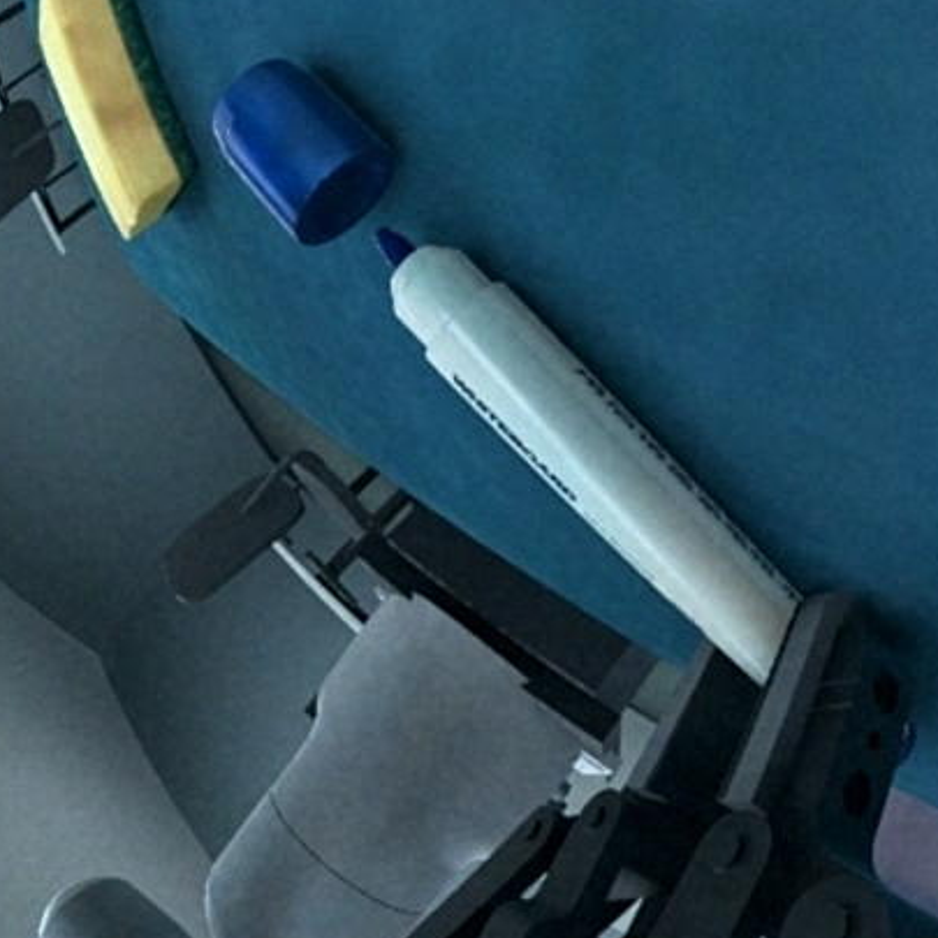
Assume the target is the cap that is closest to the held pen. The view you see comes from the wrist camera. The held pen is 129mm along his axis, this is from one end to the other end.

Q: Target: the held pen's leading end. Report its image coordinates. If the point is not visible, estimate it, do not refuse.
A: [379, 231]
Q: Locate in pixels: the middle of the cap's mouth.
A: [347, 199]
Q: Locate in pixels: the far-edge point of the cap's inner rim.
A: [360, 212]
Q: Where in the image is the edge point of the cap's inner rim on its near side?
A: [333, 184]
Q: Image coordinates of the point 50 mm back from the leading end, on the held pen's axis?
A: [604, 463]
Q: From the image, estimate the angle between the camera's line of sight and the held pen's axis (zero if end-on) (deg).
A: 65.7°
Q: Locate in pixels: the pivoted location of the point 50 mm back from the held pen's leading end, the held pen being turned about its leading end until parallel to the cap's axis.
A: [602, 464]
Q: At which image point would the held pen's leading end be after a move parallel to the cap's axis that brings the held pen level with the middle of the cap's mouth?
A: [352, 203]
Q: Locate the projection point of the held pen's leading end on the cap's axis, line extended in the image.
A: [374, 228]
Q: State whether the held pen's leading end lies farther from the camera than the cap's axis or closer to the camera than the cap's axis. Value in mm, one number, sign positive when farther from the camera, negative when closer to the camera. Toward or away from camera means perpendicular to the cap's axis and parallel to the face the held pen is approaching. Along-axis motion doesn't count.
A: 2
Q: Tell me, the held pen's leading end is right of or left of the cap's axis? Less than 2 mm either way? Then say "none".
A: none
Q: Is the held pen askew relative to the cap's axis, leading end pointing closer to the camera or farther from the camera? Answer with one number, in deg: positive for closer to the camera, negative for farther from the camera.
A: -0.9
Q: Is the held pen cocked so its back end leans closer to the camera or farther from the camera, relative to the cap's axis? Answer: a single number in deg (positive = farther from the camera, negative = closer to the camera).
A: -0.9
